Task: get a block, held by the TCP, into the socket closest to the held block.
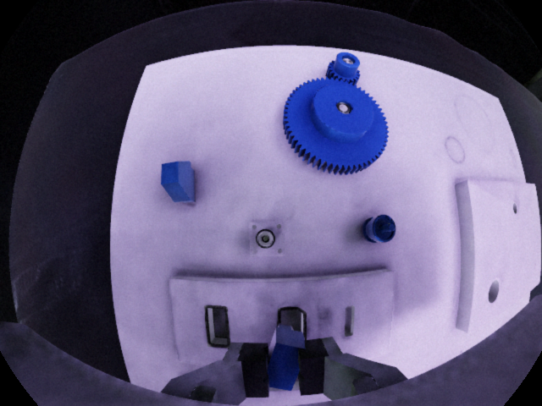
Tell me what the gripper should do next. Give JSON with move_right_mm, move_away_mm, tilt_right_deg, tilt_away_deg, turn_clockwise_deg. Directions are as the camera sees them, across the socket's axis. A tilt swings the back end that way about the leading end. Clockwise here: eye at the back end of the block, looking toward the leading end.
{"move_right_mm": 5.4, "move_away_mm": -3.8, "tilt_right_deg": 0, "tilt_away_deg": 0, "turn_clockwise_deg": -16}
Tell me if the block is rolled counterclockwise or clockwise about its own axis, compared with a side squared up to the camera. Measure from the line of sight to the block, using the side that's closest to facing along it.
Clockwise
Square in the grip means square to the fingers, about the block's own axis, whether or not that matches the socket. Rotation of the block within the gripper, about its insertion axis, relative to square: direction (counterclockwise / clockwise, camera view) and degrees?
clockwise, 18°
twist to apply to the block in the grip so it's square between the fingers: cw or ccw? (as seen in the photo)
ccw
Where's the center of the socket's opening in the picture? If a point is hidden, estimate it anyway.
[292, 328]
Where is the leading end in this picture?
[282, 339]
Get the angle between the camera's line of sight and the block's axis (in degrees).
27
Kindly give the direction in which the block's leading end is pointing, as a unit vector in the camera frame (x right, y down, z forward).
[0.03, 0.17, 0.98]
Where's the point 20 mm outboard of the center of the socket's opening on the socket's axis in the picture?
[295, 347]
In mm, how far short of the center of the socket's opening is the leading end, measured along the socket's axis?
2.7 mm
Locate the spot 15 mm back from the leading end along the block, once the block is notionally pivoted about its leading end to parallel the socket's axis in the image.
[283, 354]
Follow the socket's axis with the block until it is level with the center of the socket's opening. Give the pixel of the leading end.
[282, 336]
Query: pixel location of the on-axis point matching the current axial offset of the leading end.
[292, 330]
